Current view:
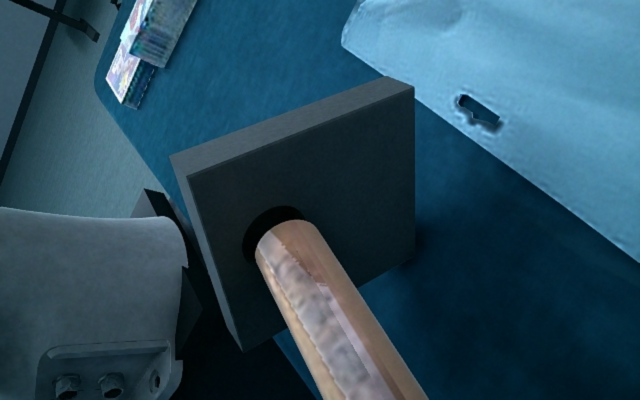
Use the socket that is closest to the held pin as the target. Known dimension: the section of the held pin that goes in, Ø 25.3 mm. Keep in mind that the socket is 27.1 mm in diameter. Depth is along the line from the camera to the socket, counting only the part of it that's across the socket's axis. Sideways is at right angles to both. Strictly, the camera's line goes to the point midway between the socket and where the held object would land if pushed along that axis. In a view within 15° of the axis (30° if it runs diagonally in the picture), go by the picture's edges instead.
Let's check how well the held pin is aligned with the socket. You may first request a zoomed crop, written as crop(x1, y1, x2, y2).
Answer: crop(220, 160, 460, 400)
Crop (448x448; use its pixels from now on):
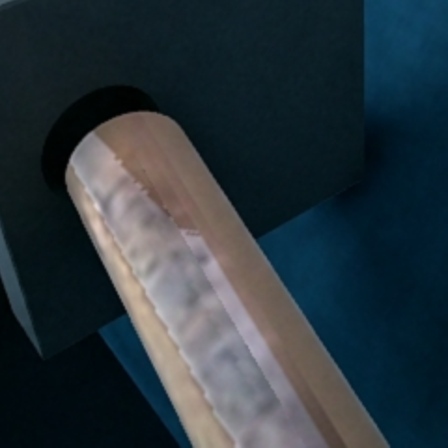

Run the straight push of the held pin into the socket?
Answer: Not yet. Tilt the held pin's tail end 11° right and 6° towards the camera, pivoting on its leading end. Move the held pin 0.0014 m left and 0.0019 m towards the camera. Then push it straight in.

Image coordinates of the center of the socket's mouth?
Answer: (103, 146)

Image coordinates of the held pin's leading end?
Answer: (122, 154)

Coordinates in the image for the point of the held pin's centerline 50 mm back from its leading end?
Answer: (239, 360)

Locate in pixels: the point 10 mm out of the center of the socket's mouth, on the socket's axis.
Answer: (128, 171)

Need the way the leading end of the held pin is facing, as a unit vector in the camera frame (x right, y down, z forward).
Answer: [-0.43, -0.61, 0.67]

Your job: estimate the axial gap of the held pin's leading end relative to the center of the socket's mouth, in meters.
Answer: 0.0035 m

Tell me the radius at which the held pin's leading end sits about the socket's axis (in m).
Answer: 0.0024 m
